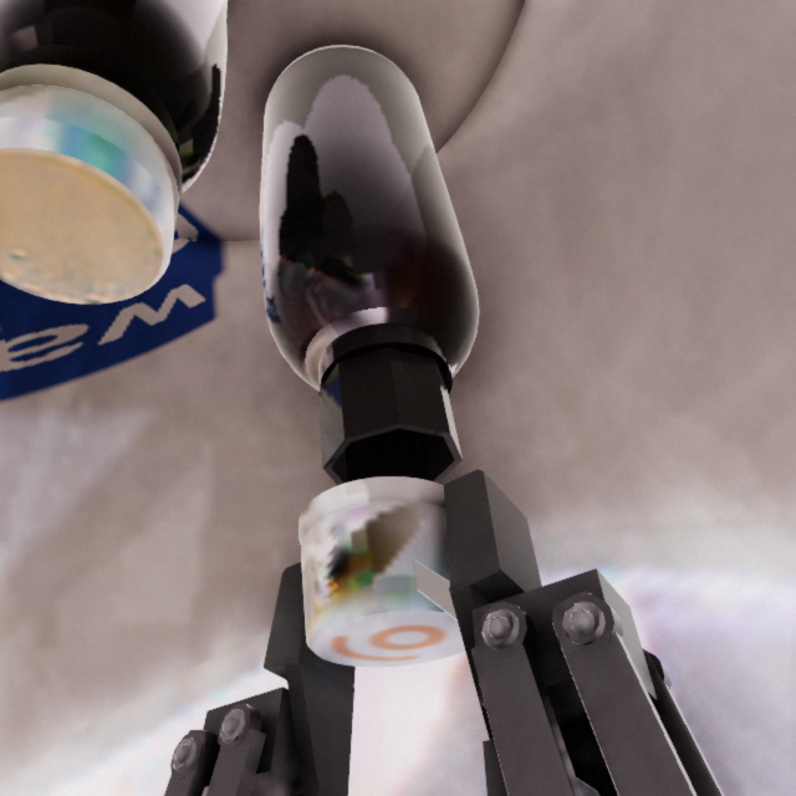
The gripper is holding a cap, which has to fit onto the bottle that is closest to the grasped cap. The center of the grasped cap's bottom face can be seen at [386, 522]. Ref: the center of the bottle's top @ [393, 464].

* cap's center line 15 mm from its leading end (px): [394, 603]
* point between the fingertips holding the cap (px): [399, 551]
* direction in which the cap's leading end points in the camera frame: [-0.09, -0.77, 0.63]

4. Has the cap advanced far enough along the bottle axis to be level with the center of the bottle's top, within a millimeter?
no
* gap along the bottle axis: 10.5 mm
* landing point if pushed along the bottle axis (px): [380, 471]

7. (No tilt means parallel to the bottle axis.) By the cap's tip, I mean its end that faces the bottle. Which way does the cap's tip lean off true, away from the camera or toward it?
Away

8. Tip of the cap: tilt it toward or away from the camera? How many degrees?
Toward, 3°

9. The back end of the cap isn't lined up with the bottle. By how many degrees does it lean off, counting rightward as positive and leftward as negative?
-2°
